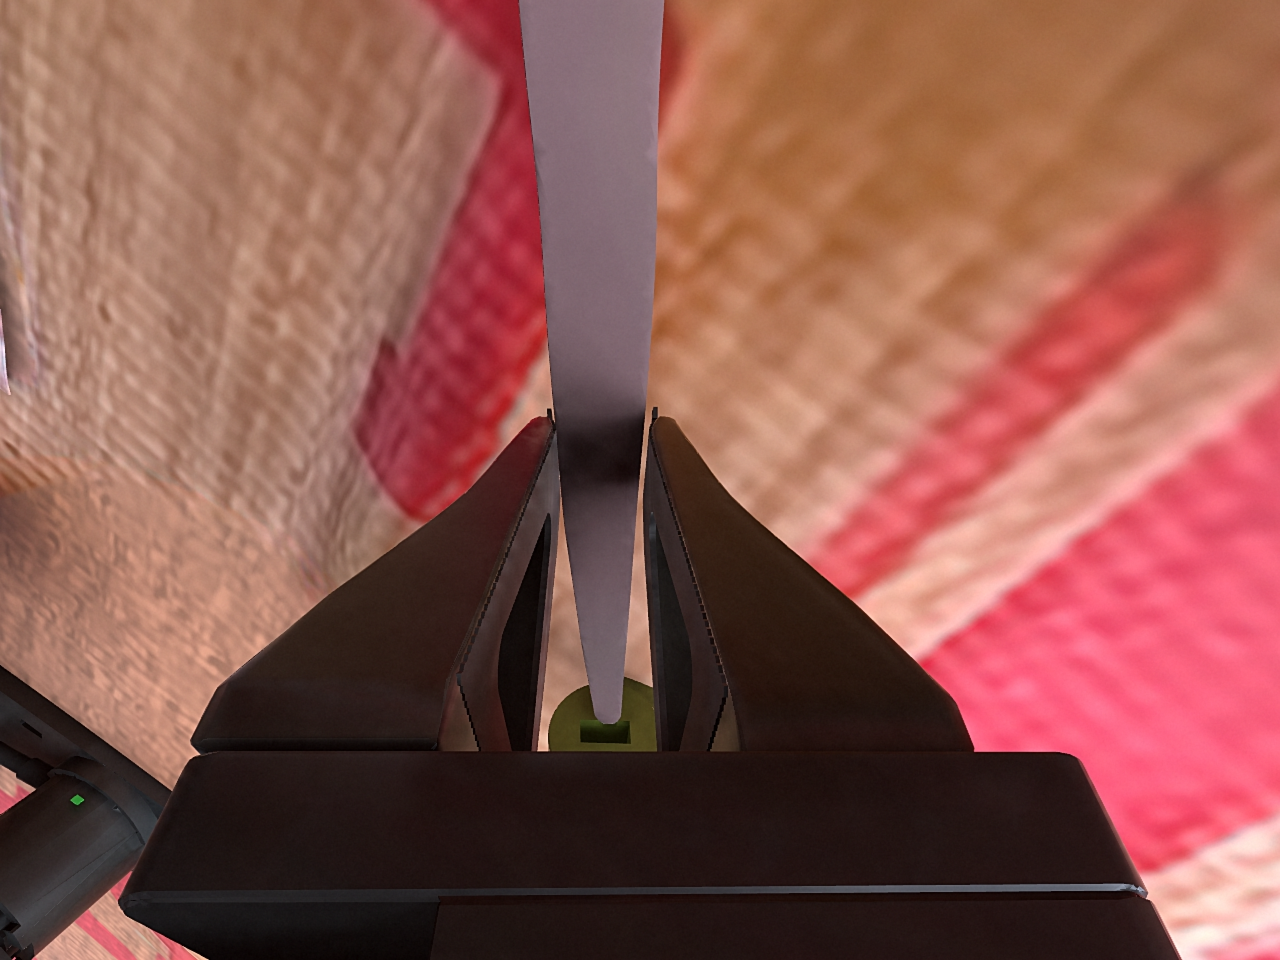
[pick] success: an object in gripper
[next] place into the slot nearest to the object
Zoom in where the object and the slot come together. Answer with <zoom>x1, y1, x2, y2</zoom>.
<zoom>530, 620, 690, 780</zoom>
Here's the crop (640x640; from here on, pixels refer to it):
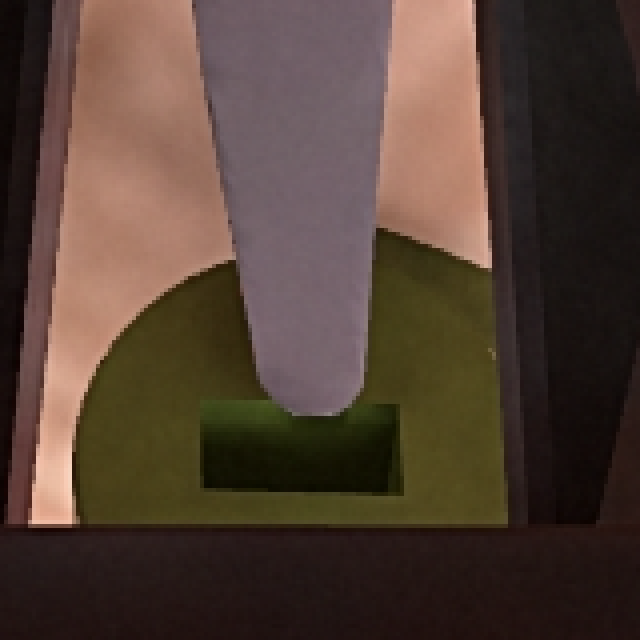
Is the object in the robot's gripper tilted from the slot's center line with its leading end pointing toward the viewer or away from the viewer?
Toward
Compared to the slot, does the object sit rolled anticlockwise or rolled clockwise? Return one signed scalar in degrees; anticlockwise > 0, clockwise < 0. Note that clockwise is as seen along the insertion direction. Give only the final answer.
1
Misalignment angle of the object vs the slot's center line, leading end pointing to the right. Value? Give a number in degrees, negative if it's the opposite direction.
4
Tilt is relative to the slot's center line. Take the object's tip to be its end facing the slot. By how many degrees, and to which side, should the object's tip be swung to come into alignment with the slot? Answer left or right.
4 degrees, left
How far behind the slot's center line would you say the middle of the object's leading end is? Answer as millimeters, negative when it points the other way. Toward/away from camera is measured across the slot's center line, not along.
2
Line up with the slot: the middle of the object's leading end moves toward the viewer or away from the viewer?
Toward
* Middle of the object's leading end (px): [311, 413]
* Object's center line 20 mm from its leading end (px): [309, 195]
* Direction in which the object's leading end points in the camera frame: [-0.02, 0.84, 0.54]
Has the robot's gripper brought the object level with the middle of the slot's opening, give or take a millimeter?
Yes
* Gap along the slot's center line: 1 mm
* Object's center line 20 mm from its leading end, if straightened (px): [327, 234]
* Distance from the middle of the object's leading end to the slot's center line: 2 mm
